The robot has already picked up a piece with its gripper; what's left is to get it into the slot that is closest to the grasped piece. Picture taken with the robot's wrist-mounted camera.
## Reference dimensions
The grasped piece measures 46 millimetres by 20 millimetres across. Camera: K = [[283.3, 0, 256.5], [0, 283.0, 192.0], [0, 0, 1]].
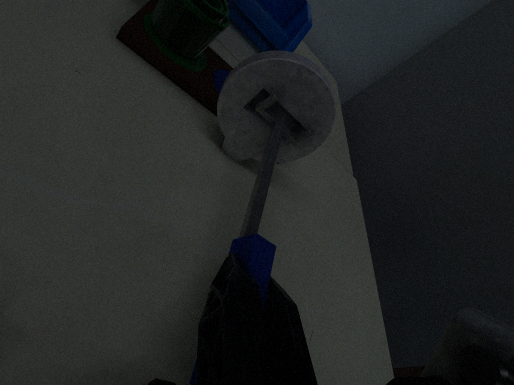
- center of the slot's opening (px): (275, 118)
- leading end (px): (286, 118)
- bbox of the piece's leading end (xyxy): [256, 90, 314, 141]
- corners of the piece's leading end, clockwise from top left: (256, 104), (275, 90), (314, 131), (295, 141)
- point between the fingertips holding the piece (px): (245, 263)
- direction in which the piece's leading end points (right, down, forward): [0.22, -0.80, 0.56]
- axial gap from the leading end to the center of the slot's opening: 7.2 mm
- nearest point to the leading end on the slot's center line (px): (274, 123)
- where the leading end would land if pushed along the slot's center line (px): (286, 113)

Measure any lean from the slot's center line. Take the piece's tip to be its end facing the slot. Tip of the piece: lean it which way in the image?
Left

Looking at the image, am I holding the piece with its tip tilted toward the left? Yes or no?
No

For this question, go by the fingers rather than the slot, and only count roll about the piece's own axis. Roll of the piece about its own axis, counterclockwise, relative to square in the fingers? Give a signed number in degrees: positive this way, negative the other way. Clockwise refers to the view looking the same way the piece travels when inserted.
0

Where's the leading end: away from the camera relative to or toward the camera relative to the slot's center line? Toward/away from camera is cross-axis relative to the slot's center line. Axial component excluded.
toward

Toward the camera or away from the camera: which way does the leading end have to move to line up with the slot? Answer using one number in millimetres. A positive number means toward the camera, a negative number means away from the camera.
-5.4

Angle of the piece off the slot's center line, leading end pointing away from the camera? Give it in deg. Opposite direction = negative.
-7

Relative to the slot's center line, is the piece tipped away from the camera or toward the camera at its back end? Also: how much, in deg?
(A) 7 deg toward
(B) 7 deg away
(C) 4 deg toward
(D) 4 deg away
B
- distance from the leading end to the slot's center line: 10.1 mm
